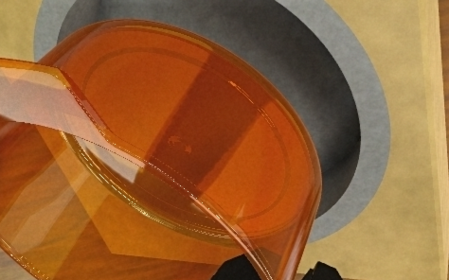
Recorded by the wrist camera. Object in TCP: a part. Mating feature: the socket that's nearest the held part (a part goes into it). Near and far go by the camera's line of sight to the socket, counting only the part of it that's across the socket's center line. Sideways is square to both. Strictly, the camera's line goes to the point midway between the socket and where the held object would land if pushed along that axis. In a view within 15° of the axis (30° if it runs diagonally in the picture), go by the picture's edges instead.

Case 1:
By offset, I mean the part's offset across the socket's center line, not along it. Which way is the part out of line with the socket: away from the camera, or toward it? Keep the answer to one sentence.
It is out of line away from the camera.

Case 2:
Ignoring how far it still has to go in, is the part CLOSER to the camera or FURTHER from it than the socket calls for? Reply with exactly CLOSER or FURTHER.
FURTHER

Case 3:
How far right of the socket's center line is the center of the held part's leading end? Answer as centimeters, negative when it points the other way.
0.0

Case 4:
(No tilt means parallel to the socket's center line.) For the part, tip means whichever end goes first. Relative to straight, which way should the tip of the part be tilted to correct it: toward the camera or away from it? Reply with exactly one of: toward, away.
away

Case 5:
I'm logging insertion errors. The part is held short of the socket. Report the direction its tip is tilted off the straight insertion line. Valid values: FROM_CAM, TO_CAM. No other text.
TO_CAM
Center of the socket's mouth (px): (196, 123)
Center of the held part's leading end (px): (181, 144)
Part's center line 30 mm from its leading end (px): (125, 228)
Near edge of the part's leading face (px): (241, 52)
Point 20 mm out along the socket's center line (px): (165, 171)
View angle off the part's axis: 53 degrees
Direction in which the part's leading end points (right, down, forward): [0.39, -0.68, 0.62]
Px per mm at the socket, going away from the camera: 2.6
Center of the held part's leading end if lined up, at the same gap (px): (190, 132)
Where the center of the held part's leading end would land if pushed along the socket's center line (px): (187, 135)
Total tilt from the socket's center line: 6 degrees
